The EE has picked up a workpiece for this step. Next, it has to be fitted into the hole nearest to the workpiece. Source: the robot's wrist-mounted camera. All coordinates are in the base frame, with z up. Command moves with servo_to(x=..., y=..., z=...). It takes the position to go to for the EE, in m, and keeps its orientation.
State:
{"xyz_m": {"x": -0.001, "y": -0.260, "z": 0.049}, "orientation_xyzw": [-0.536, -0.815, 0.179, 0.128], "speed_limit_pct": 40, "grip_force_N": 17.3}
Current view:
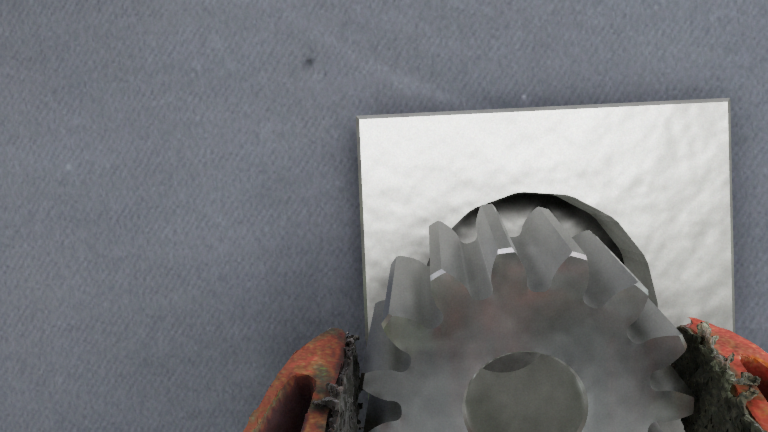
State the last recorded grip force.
17.3 N
